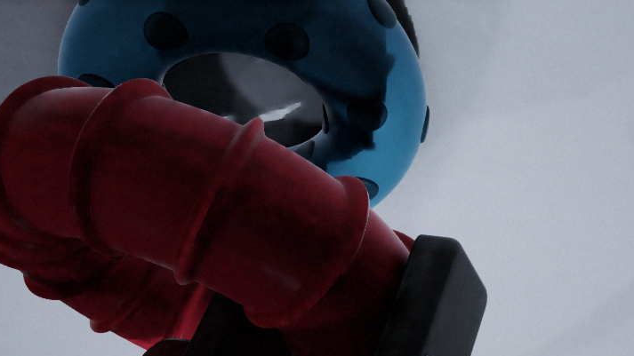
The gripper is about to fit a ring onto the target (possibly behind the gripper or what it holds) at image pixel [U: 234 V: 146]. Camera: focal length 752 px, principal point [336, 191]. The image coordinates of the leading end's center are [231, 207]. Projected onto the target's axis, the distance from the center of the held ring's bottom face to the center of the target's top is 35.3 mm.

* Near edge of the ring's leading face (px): [241, 99]
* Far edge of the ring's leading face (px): [225, 272]
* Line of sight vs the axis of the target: 46.8°
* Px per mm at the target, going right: 4.0
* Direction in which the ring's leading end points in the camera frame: [0.36, -0.82, 0.45]
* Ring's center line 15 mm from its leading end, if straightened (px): [217, 266]
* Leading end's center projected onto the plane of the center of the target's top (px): [257, 93]

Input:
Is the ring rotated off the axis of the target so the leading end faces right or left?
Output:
Right

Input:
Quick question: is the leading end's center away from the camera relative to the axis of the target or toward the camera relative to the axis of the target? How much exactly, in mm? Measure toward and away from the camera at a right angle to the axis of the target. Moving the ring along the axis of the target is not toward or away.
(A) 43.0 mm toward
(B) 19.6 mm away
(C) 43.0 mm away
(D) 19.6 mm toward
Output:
D

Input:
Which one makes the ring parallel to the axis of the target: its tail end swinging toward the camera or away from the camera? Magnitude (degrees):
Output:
15.8° toward
